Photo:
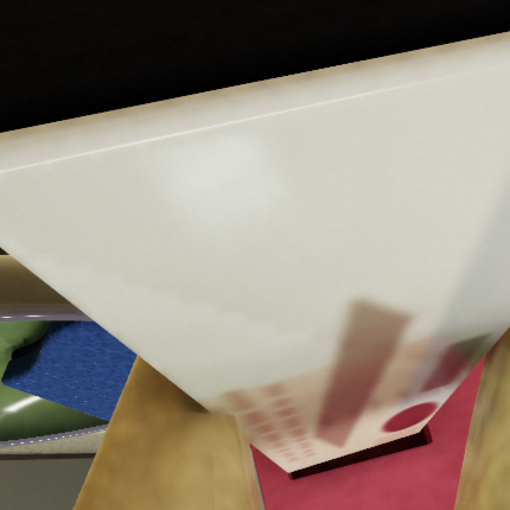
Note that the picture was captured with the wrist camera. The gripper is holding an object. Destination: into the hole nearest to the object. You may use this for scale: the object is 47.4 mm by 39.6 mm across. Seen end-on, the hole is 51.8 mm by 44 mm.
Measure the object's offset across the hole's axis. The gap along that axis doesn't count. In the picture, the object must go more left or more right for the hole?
More right
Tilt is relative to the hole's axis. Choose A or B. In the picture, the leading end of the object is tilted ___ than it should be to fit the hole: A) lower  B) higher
A
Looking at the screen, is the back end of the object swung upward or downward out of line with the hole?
upward
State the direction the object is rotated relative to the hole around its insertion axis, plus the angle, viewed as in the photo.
counterclockwise, 2.8°
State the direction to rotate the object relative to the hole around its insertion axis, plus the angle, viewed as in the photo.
clockwise, 2.8°
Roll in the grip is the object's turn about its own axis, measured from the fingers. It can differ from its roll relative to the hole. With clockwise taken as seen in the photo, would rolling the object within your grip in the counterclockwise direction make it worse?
Yes
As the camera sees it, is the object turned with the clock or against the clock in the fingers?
against
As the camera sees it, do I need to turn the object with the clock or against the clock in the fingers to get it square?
with
